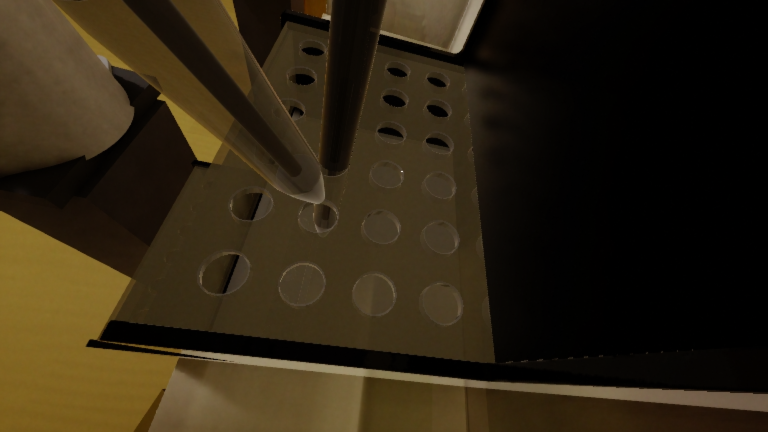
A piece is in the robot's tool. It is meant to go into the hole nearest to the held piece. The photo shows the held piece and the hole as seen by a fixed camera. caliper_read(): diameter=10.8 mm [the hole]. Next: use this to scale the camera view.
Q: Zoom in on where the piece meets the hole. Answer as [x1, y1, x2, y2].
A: [230, 60, 420, 250]
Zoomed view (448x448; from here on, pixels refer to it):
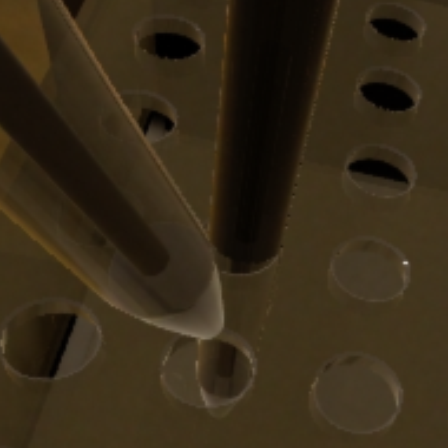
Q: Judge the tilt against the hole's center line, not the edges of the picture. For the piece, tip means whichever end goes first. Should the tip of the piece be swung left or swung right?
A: It should be swung left.
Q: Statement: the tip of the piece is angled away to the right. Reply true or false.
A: true
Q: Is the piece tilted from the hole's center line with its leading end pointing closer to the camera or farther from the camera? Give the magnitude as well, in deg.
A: farther, 12 deg
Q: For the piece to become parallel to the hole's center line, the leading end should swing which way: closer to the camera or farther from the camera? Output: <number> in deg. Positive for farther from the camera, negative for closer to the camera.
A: -12
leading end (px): [210, 326]
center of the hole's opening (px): [208, 365]
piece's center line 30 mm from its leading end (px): [80, 176]
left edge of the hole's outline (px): [162, 364]
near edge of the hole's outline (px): [207, 405]
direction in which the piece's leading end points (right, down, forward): [0.07, 0.28, 0.96]
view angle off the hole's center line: 29 deg
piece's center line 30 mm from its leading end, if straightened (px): [216, 108]
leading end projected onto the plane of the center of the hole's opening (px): [208, 368]
